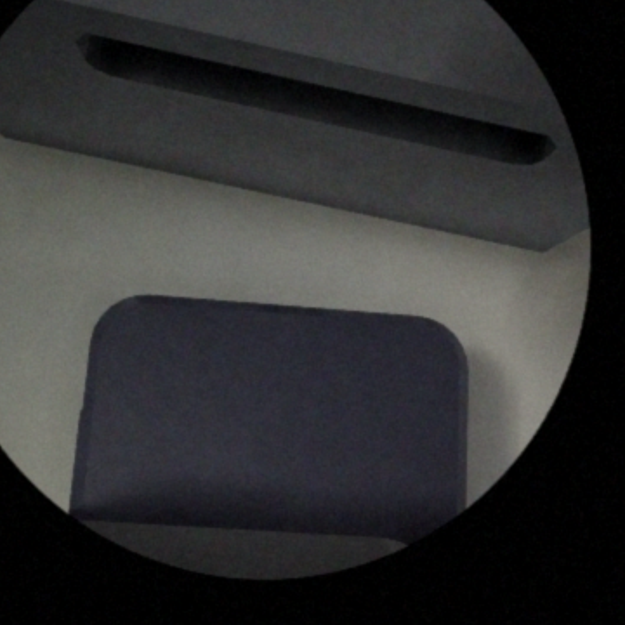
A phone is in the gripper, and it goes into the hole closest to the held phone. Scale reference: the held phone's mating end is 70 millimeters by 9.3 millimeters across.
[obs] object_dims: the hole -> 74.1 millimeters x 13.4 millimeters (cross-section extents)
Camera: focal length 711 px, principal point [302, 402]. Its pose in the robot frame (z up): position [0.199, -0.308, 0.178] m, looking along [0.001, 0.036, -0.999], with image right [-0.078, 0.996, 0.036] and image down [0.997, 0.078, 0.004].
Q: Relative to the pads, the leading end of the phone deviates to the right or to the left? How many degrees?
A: 0°
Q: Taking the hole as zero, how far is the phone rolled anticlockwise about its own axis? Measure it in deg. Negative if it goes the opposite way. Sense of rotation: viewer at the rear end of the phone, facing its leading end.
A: 0
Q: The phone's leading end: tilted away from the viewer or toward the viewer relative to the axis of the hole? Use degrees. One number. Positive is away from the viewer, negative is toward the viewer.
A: 10
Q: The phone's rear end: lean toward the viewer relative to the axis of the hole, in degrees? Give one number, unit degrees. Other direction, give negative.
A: 10
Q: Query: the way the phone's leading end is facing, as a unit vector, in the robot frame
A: [-0.98, -0.02, -0.18]
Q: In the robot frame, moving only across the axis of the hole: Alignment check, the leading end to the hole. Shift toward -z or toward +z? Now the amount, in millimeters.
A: +z, 25.1 mm
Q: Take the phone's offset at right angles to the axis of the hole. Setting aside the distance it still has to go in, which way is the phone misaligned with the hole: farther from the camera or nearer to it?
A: Farther
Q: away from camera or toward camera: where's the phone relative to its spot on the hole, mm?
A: away from camera, 25.1 mm
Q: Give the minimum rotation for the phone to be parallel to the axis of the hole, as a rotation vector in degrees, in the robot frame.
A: [1, 10, -8]
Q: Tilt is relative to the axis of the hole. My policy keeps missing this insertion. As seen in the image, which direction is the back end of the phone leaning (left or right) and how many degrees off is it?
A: Right, 8 degrees
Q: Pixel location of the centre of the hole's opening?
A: [318, 104]
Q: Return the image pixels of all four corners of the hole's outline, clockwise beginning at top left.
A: [67, 28], [566, 139], [532, 168], [91, 71]
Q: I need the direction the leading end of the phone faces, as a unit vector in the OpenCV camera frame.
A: [0.05, -0.98, 0.17]
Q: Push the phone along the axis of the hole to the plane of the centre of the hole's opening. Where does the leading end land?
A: [313, 159]
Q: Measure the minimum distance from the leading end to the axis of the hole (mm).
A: 25.1 mm
